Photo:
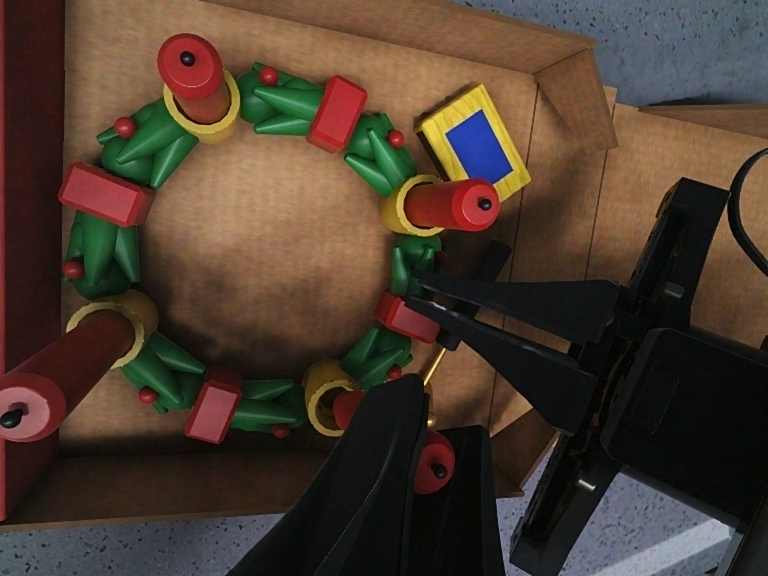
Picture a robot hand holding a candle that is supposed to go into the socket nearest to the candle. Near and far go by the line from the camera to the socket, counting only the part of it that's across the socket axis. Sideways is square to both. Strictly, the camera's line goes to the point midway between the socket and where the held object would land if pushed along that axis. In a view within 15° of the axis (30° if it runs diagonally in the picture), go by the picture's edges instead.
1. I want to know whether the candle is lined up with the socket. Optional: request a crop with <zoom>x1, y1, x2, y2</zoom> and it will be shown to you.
<zoom>300, 340, 420, 460</zoom>
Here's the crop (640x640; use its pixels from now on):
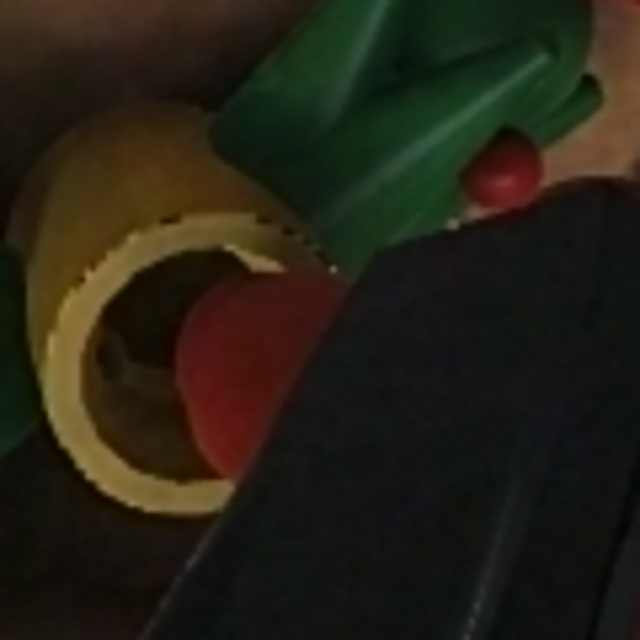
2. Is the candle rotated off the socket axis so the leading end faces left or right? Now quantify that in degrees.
Left, 11 degrees
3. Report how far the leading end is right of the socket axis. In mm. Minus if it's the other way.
3.4
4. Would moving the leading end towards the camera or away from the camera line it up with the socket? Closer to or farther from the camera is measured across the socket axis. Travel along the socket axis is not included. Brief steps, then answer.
Leading end at (248, 349), socket at (204, 365)
Gap along the axis ≈ 3.7 mm
Pushed straight in, it lands at (239, 329)
Its miss has a component of 17.1 px towards the camera
Scale that way ≈ 12.23 px/mm
Offset = 17.1 / 12.23 = 1.4 mm
=> Away
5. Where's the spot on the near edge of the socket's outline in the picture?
(155, 260)
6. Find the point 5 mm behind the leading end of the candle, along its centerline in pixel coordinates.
(270, 364)
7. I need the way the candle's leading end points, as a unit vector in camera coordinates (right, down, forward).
[-0.39, 0.00, 0.92]
